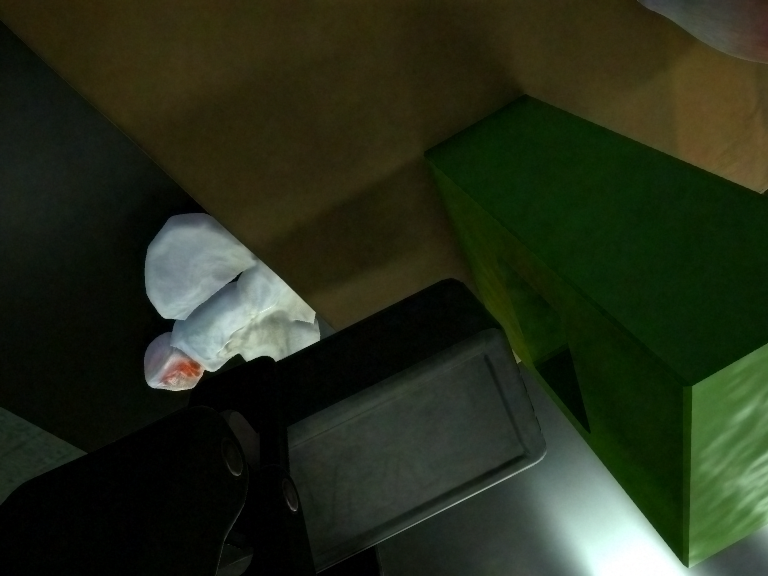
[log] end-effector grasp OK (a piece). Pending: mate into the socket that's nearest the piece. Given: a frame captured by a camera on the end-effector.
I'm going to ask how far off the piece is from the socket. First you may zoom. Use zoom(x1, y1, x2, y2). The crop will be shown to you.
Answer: zoom(180, 90, 630, 540)
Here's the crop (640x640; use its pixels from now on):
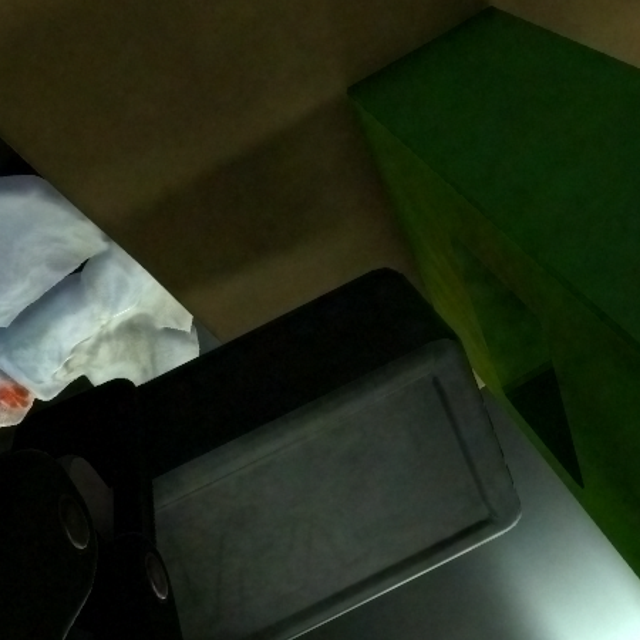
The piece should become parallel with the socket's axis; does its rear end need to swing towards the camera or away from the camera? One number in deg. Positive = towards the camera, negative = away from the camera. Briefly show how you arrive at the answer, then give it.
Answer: Leading end at [467, 391]
50 mm back along its center line: [226, 512]
If it were straight, that would be at [234, 524]
The difference has a component of 2.9 px towards the camera
At about 1.4 px/mm, that's 2.9 / 1.4 = 2.1 mm
Its rear end leans asin(2.1 / 50) = 2° that way, so its leading end points away from the camera
Answer: -2
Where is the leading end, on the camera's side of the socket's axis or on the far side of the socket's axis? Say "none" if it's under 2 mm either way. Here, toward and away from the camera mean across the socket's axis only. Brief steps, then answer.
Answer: Leading end at [467, 391], socket at [518, 366]
Gap along the axis ≈ 11.6 mm
Pushed straight in, it lands at [521, 360]
Its miss has a component of 5.7 px towards the camera
Scale that way ≈ 1.13 px/mm
Offset = 5.7 / 1.13 = 5.0 mm
Answer: camera's side
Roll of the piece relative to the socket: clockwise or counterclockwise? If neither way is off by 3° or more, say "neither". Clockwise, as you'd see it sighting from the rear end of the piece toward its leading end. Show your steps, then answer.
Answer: Across its leading end, its midline runs from [437, 353] to [502, 437]
Matched to the socket, that would run from [435, 347] to [504, 443]
So it's rolled about 7° counterclockwise
Answer: counterclockwise
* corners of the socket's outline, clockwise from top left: [444, 223], [541, 321], [587, 496], [504, 394]
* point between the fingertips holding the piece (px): [153, 493]
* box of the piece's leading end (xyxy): [402, 259, 530, 520]
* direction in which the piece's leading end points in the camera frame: [0.89, -0.45, 0.01]
